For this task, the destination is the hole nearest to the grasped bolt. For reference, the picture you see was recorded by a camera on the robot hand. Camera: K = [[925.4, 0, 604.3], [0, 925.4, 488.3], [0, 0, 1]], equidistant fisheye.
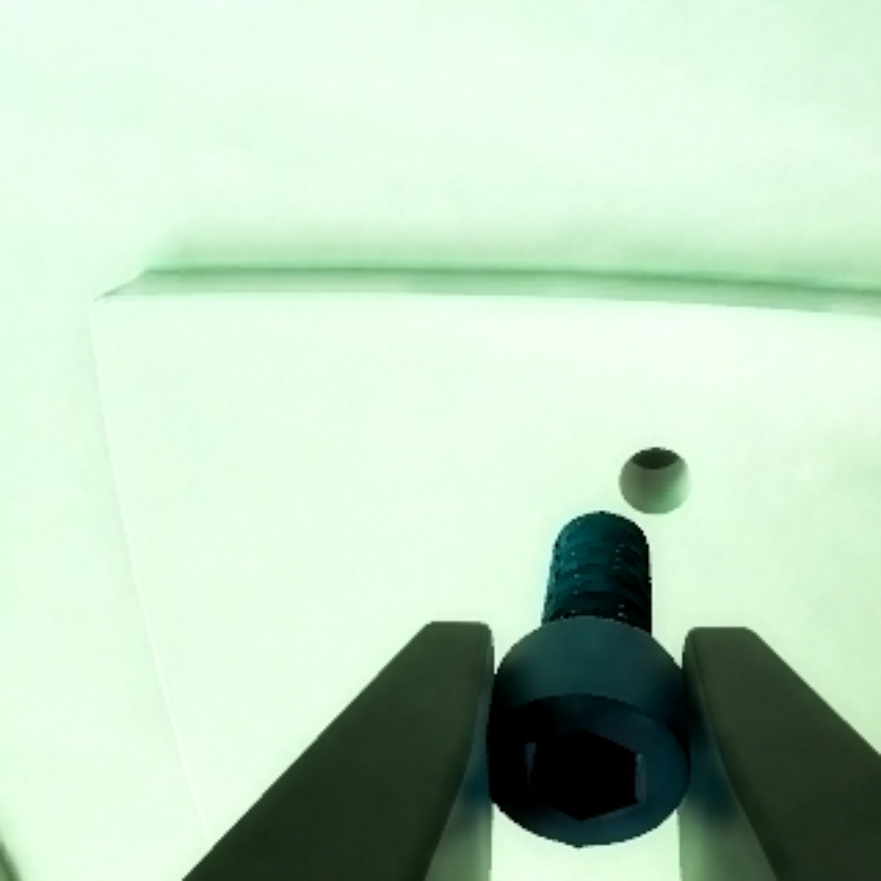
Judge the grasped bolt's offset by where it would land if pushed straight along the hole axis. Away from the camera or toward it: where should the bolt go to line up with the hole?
Away from it
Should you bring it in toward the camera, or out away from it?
Out away from it
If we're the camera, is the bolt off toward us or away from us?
toward us
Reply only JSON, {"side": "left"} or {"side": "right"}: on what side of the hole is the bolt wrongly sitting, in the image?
{"side": "left"}
